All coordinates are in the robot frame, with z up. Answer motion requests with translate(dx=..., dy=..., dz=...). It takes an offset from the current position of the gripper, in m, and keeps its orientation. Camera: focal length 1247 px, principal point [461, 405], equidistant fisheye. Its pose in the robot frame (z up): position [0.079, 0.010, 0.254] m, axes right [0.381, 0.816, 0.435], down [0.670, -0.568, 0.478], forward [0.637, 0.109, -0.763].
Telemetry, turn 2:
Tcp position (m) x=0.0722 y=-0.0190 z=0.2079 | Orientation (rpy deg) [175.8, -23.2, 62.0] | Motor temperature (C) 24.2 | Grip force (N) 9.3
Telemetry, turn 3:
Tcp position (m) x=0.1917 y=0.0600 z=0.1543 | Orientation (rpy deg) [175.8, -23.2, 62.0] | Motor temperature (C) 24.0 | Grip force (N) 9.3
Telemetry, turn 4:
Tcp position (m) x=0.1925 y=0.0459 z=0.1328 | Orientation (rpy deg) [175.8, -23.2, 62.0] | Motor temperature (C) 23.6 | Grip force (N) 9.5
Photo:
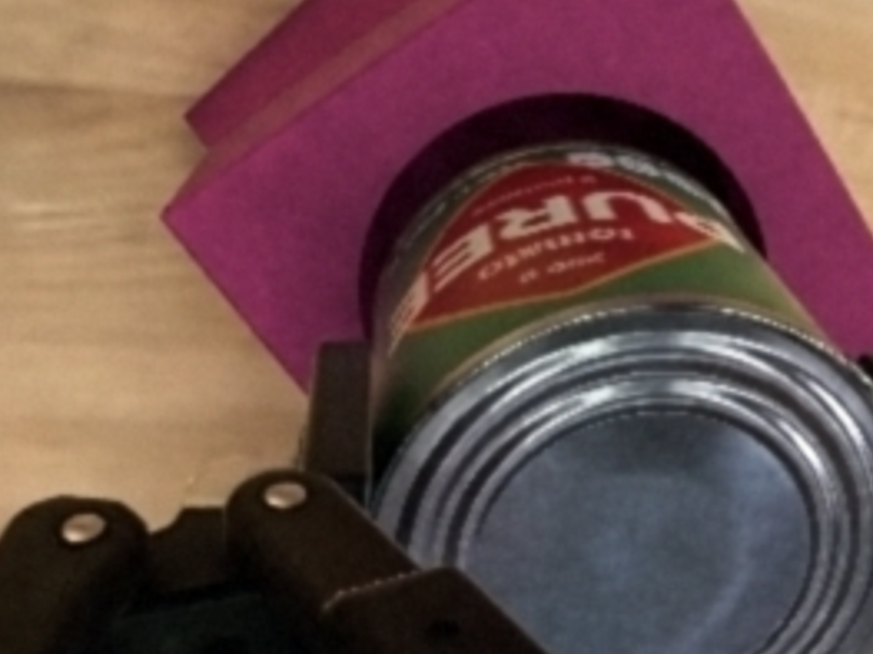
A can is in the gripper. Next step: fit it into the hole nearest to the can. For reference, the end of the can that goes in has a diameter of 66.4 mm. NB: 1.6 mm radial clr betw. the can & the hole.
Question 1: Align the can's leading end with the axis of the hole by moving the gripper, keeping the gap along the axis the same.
translate(dx=-0.0051, dy=0.0019, dz=-0.0008)
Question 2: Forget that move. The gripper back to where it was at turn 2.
translate(dx=-0.1203, dy=-0.0649, dz=0.0751)
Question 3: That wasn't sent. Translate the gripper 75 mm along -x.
translate(dx=-0.0750, dy=0.0000, dz=0.0000)
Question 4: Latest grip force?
9.5 N
